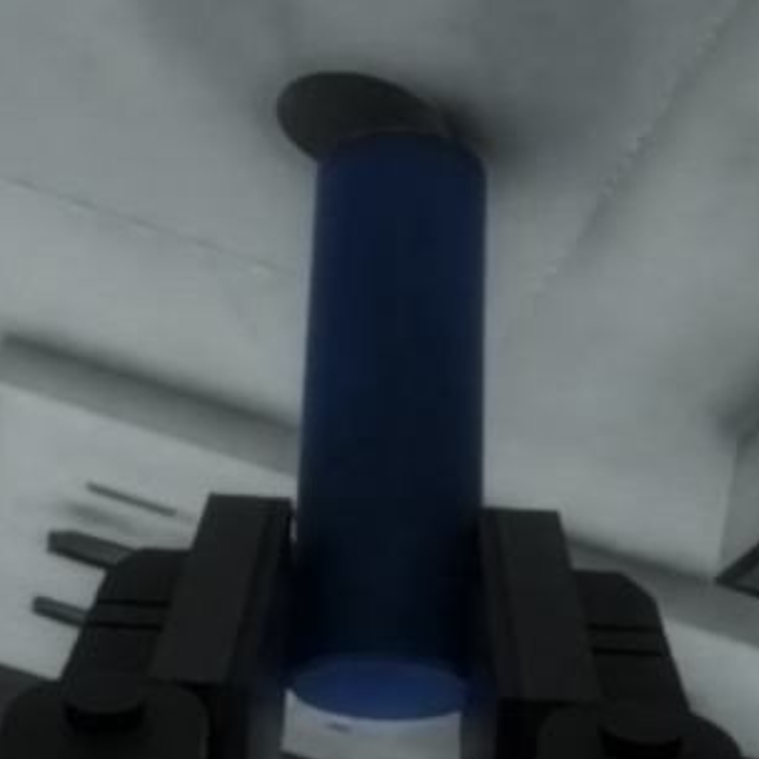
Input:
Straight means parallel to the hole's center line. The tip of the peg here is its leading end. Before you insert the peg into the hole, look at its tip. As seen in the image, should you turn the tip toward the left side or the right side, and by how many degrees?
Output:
The right side, 11 degrees
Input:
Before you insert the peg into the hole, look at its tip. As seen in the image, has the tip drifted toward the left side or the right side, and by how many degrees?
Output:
The left side, 11 degrees
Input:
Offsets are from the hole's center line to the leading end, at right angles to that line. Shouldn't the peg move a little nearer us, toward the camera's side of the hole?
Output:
No
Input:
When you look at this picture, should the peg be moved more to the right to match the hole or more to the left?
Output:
left
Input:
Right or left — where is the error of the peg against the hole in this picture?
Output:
Right
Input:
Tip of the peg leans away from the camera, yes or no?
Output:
Yes
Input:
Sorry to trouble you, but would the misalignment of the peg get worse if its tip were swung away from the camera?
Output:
Yes
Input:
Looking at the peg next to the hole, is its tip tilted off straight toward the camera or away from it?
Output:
Its tip is tilted off away from the camera.
